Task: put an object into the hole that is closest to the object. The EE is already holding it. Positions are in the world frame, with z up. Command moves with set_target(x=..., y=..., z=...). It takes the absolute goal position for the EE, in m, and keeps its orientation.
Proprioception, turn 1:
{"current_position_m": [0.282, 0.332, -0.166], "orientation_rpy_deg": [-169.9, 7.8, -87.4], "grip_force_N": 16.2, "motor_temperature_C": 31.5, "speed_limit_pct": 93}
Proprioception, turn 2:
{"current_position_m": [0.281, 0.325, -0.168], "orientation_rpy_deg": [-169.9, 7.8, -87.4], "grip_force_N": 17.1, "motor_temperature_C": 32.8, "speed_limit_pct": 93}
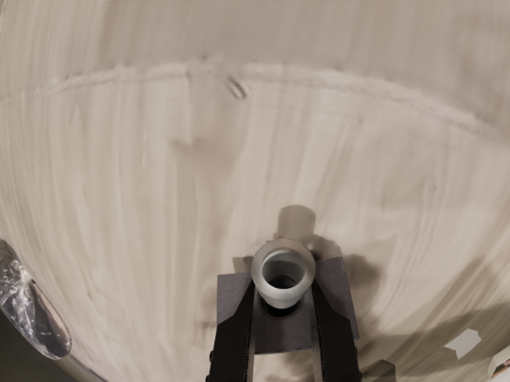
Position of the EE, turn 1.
[0.282, 0.332, -0.166]
